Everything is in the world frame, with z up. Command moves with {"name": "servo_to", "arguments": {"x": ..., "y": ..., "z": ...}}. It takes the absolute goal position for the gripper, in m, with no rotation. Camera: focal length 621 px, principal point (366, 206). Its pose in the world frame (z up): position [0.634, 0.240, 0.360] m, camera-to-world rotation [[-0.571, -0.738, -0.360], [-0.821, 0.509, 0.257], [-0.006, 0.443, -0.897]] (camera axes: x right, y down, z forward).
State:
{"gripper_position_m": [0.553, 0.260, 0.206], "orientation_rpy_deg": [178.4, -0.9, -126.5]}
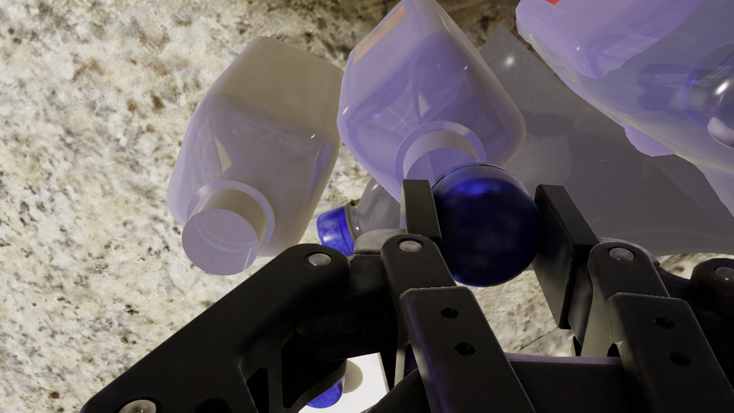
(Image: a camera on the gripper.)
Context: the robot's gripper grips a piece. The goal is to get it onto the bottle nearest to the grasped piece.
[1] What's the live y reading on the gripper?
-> 0.260 m
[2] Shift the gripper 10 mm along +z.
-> {"name": "servo_to", "arguments": {"x": 0.553, "y": 0.260, "z": 0.216}}
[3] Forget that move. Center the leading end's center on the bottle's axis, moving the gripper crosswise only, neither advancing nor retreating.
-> {"name": "servo_to", "arguments": {"x": 0.554, "y": 0.266, "z": 0.206}}
